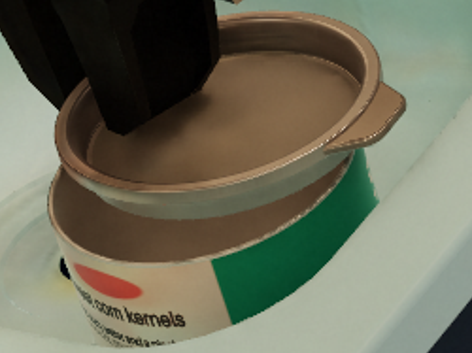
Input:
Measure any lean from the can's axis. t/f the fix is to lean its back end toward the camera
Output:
true

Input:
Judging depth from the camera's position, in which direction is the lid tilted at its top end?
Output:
Away from the camera's position

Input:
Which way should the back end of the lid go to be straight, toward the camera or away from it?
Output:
Toward the camera, by 3°.

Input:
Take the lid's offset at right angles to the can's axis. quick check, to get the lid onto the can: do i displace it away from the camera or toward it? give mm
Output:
away from the camera, 1.4 mm

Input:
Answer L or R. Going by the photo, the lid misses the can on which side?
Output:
R

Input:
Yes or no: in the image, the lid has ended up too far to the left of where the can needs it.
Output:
No

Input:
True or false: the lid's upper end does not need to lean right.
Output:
true
